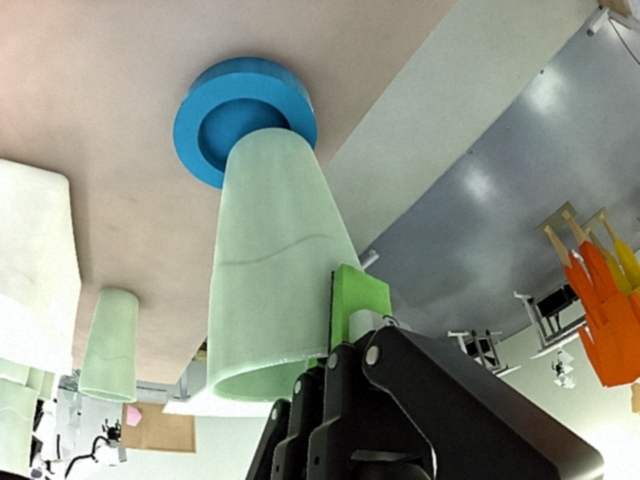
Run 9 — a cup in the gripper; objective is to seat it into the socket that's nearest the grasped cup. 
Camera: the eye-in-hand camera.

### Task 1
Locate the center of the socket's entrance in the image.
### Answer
(244, 140)
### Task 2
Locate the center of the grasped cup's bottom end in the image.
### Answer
(270, 164)
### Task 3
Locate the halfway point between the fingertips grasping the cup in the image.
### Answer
(349, 287)
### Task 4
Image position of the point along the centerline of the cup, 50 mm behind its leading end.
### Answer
(276, 210)
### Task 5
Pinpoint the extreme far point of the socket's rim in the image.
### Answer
(245, 176)
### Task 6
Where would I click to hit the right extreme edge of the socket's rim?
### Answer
(291, 140)
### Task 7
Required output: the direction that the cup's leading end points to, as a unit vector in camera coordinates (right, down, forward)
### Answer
[-0.19, -0.77, 0.61]
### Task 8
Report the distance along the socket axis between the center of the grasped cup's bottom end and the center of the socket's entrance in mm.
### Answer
3.1 mm
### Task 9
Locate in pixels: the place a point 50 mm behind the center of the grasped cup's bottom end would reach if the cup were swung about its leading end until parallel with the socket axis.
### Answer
(273, 211)
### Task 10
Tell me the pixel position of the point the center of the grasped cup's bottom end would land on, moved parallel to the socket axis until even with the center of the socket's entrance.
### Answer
(270, 161)
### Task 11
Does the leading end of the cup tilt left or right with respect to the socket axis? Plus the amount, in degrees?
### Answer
Left, 2°
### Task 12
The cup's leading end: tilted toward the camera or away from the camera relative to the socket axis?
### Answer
Away
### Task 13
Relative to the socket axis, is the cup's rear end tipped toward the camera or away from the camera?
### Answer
Toward
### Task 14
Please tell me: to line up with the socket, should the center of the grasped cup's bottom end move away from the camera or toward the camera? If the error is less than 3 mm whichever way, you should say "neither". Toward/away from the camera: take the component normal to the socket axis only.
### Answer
Toward
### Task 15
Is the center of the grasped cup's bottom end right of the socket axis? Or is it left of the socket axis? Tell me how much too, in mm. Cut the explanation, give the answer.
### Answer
Right, 19.6 mm
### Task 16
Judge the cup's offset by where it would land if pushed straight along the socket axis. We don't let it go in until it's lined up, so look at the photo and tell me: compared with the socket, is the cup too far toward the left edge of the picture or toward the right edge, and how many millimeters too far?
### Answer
Toward the right edge, 19.6 mm
